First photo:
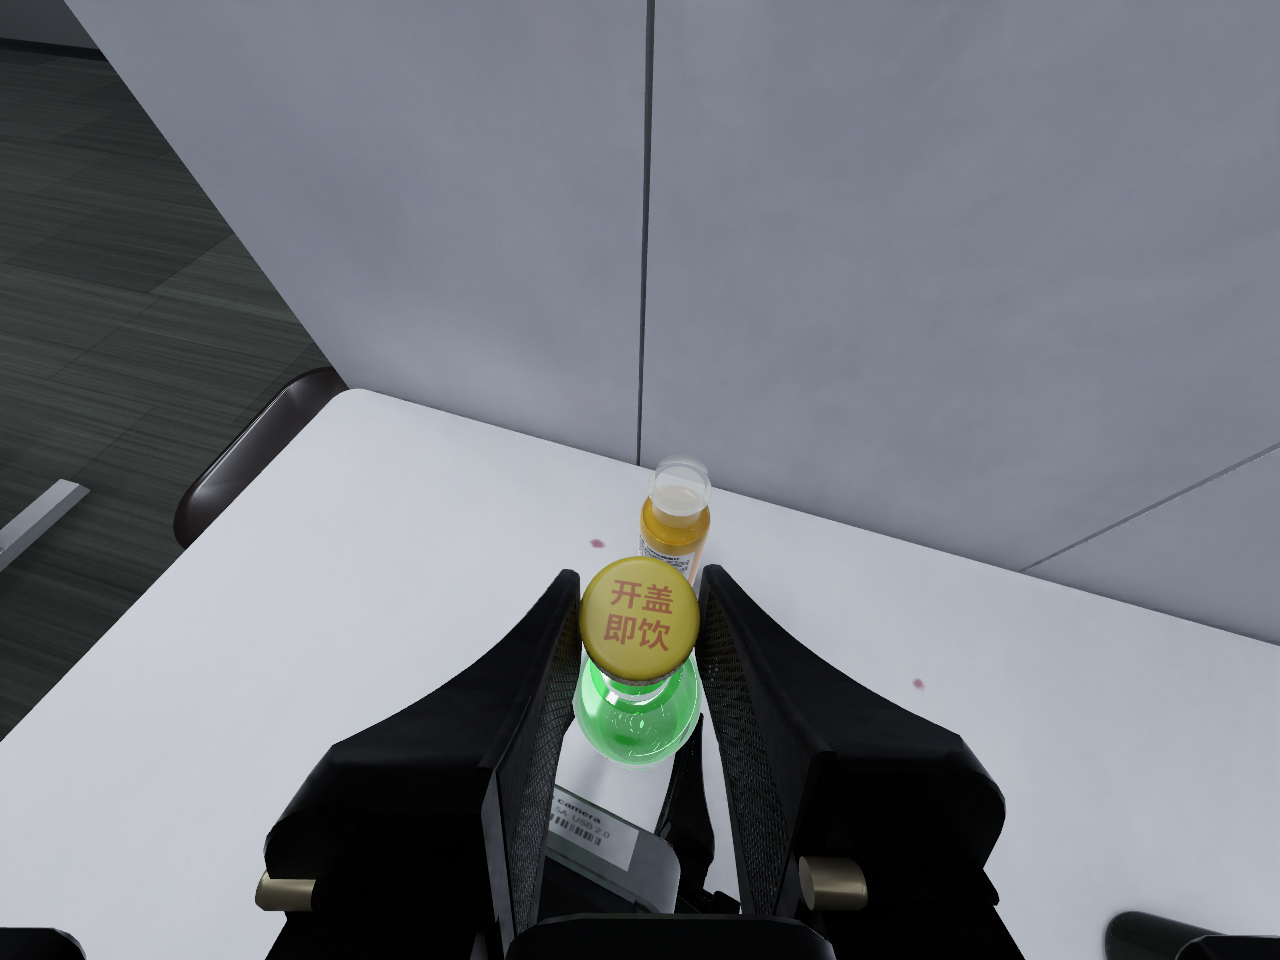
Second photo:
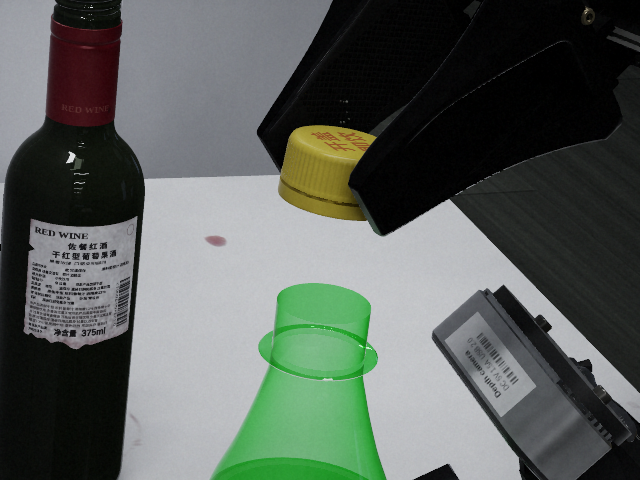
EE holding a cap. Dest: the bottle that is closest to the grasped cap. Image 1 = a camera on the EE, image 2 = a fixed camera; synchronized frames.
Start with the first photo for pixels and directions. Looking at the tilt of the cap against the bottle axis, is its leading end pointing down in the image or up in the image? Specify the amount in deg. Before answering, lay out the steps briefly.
Leading end at (638, 625)
10 mm back along its center line: (639, 618)
If it were straight, that would be at (638, 614)
The difference has a component of 4.2 px down in the image
At about 3.93 px/mm, that's 4.2 / 3.93 = 1.1 mm
Its back end leans asin(1.1 / 10) = 6° that way, so its leading end points up in the image
So: up, 6°
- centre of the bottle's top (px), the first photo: (636, 651)
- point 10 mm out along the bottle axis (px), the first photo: (636, 644)
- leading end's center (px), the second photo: (333, 200)
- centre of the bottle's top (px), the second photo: (324, 303)
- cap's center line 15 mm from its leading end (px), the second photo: (344, 148)
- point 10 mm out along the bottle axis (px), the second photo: (328, 269)
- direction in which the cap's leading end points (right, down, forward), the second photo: [-0.18, 0.93, 0.32]
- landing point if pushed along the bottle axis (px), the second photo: (321, 302)
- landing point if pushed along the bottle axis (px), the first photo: (638, 650)
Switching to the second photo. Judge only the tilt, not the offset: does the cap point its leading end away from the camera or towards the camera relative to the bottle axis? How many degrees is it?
towards, 4°
